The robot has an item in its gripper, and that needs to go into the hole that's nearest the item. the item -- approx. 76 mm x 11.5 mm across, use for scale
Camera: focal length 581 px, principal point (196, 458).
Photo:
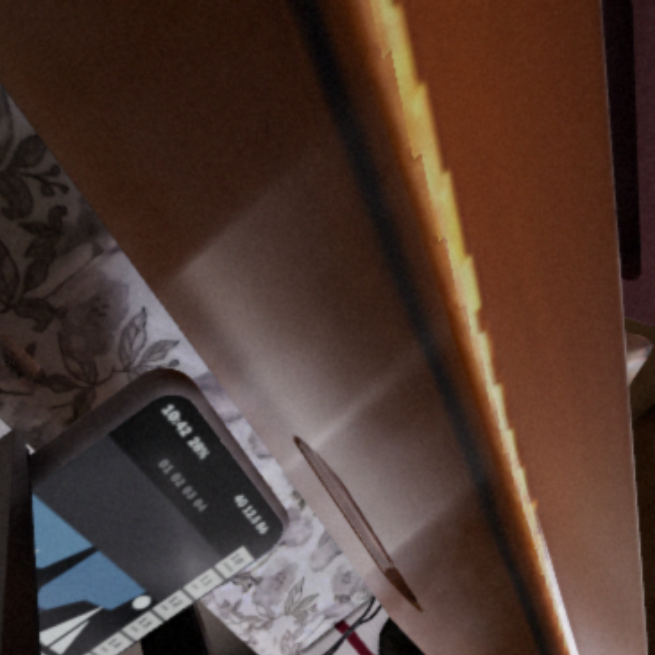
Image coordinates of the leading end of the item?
(244, 451)
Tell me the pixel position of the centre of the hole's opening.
(612, 157)
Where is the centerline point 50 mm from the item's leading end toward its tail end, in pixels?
(105, 548)
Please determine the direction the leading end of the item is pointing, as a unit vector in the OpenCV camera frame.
[0.81, -0.58, -0.08]
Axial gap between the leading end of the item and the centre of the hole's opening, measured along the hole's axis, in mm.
118 mm
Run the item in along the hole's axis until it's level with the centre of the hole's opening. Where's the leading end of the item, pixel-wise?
(564, 186)
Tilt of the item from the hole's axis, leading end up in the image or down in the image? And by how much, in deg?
down, 4°
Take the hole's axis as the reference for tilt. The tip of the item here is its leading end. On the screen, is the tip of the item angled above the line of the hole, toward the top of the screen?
No
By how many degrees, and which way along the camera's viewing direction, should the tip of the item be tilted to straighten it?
4° away from the camera
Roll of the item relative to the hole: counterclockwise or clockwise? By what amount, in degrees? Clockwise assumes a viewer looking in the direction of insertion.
counterclockwise, 1°
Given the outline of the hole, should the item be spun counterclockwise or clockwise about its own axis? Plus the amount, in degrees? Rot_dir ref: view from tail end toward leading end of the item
clockwise, 1°
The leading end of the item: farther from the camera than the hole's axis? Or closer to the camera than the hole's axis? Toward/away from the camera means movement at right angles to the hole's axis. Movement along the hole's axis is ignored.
farther
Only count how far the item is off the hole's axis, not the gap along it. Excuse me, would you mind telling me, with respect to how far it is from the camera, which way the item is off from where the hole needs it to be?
Too far from the camera
